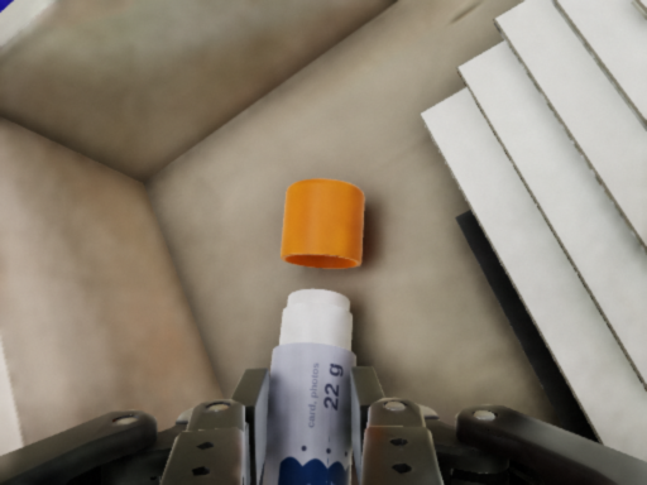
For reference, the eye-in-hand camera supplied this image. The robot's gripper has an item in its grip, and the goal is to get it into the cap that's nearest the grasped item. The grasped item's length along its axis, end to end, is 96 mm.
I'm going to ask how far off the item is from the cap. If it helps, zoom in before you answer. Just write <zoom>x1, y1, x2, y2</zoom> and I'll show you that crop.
<zoom>190, 135, 540, 485</zoom>
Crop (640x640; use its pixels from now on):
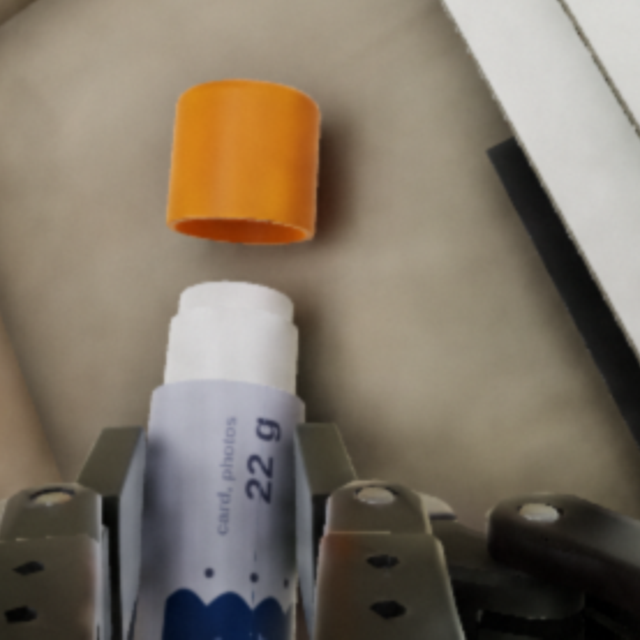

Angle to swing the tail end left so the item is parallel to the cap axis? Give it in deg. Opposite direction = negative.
-1

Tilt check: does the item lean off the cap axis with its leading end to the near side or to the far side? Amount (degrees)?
15 deg to the far side

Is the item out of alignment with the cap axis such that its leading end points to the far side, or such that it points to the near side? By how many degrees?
15 deg to the far side

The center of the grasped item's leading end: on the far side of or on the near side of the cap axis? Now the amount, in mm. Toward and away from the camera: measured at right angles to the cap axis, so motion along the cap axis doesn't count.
Unclear from this view: probably between 2.0 mm to the far side and 13.0 mm to the far side. I'd look again from closer, or from another side.
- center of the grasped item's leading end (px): [236, 303]
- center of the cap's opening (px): [240, 231]
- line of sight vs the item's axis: 69 deg
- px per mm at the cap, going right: 5.5
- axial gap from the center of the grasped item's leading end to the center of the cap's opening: 12.4 mm
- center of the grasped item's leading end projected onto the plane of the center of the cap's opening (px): [241, 236]
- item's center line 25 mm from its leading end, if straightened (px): [226, 443]
